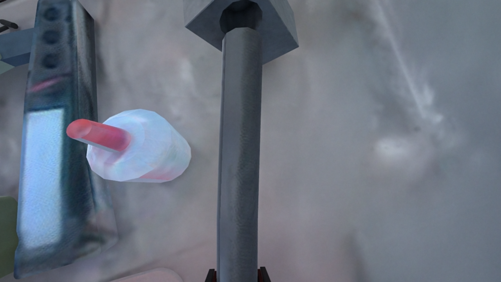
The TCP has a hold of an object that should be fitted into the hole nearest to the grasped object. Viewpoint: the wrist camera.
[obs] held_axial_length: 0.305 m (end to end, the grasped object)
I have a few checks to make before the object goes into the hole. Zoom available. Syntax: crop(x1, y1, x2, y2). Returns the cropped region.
crop(110, 0, 350, 240)
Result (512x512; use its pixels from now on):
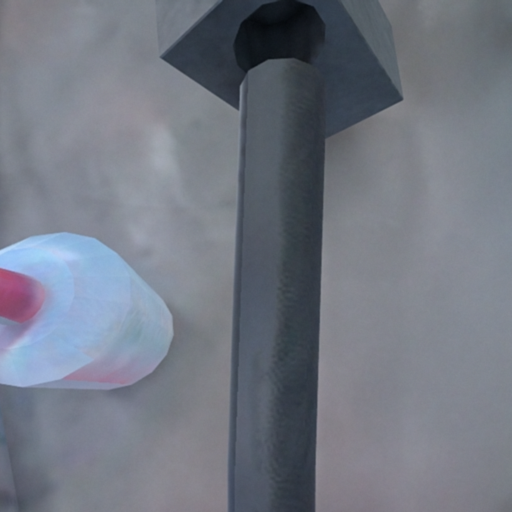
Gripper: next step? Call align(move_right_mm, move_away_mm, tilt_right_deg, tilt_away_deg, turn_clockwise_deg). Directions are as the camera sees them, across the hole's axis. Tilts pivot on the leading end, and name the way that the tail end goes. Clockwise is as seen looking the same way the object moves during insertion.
align(0.5, -4.2, 8, -3, 0)
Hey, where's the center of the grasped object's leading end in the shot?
(283, 90)
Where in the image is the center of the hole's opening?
(279, 46)
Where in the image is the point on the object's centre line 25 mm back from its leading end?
(282, 148)
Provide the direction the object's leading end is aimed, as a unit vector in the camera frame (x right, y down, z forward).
[0.02, -1.00, 0.07]
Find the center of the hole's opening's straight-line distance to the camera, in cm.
17.7 cm
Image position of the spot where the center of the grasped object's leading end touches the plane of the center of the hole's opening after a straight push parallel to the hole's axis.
(279, 54)
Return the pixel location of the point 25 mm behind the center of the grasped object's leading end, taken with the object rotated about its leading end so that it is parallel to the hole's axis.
(290, 146)
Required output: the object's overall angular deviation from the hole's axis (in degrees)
8
